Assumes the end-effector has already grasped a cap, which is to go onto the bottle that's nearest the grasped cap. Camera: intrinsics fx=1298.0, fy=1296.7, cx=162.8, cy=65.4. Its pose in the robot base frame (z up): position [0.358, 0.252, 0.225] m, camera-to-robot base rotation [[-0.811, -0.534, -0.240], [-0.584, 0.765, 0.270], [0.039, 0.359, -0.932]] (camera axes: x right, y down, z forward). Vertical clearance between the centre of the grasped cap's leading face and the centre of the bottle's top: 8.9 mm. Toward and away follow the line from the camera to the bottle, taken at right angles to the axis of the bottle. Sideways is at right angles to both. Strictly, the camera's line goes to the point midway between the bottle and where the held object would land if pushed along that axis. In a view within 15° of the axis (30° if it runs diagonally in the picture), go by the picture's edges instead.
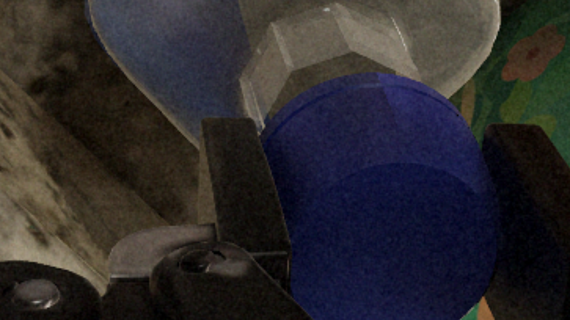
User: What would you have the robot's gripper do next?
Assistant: Shift the cap 0.36 cm to the near side. Then slide it straight on.
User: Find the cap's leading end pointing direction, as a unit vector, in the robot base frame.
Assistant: [-0.01, 0.00, -1.00]
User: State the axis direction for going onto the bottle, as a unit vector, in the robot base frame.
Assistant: [0.00, 0.00, -1.00]
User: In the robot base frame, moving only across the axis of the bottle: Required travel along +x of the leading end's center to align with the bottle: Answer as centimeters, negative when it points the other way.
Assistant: 0.29
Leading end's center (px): (360, 179)
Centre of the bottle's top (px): (343, 128)
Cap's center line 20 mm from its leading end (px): (390, 251)
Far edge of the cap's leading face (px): (400, 274)
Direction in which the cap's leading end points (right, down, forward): [-0.03, -0.35, 0.94]
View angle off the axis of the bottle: 26°
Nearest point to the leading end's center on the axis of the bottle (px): (354, 155)
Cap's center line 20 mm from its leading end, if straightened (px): (391, 252)
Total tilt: 1°
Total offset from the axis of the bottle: 0.36 cm
